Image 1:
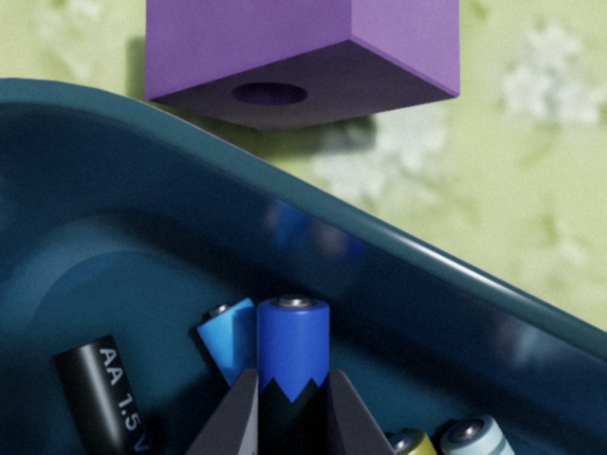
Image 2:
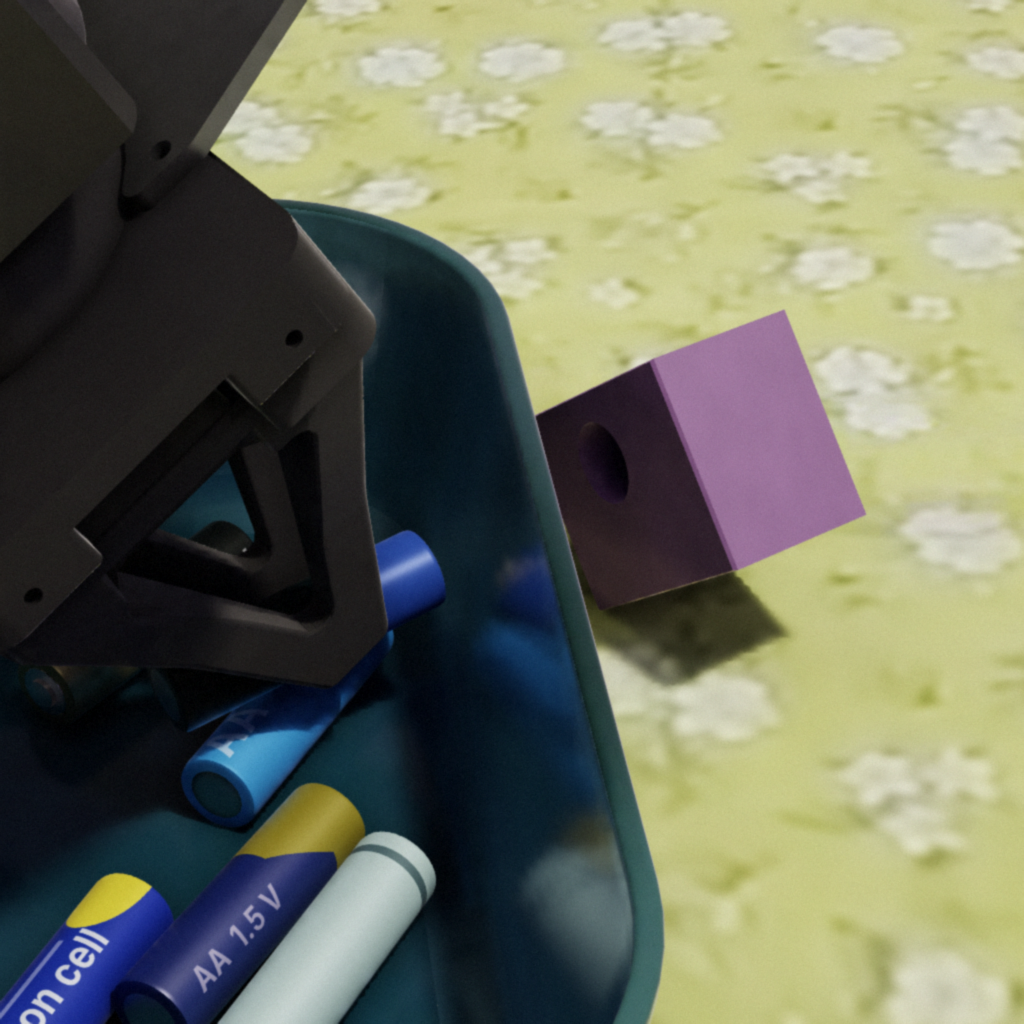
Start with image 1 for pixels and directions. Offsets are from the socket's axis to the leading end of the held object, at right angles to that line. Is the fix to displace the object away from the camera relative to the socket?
No
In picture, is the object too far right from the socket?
Yes
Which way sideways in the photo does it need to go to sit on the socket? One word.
left
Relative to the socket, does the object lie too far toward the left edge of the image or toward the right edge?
It lies too far toward the right edge.
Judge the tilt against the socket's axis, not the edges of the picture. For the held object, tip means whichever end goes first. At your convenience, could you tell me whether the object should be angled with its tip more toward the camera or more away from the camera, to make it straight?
Away
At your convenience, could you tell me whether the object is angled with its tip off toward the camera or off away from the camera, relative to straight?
Toward
